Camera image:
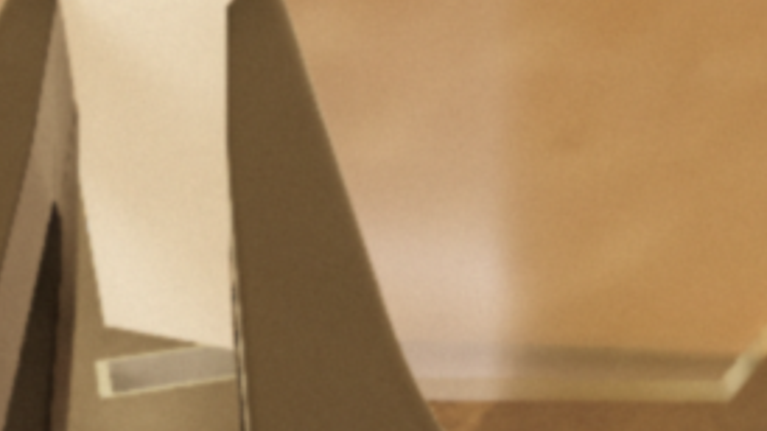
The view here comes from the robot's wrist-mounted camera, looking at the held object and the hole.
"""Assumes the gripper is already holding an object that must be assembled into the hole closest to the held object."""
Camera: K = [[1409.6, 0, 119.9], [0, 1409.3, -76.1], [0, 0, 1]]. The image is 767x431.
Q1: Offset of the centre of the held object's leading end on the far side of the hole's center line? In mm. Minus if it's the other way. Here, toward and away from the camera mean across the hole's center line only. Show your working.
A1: Leading end at [173, 326], hole at [182, 366]
Gap along the axis ≈ 2.5 mm
Pushed straight in, it lands at [175, 341]
Its miss has a component of 26.1 px farther from the camera
Scale that way ≈ 9.47 px/mm
Offset = 26.1 / 9.47 = 2.8 mm
=> 2.8
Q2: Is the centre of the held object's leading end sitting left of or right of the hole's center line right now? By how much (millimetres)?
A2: 0.4 mm left
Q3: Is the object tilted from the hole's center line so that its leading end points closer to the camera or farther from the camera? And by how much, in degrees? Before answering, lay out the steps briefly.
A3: If it were straight, the object would be seen about 33° from end-on
It's seen about 27° from end-on
Its rear end leans 33 - 27 = 6° closer to the camera, so its leading end points farther from the camera
=> 6° farther
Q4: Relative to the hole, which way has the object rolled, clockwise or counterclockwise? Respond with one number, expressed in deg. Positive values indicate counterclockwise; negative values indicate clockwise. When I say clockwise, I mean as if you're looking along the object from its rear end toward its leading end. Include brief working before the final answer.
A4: Across its leading end, its midline runs from [106, 313] to [241, 339]
Matched to the hole, that would run from [105, 336] to [241, 316]
So it's rolled about 21° clockwise
=> -21
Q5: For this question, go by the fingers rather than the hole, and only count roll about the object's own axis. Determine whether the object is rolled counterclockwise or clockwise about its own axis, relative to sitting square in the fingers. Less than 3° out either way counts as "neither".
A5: clockwise
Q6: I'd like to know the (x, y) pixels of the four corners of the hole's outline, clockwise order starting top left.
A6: [107, 361], [251, 340], [258, 371], [110, 394]
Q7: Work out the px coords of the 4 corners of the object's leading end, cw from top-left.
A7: [110, 301], [244, 326], [239, 352], [103, 326]
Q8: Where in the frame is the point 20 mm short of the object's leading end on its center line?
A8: [160, 213]
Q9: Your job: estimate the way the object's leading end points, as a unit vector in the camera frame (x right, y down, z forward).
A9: [0.08, 0.68, 0.73]
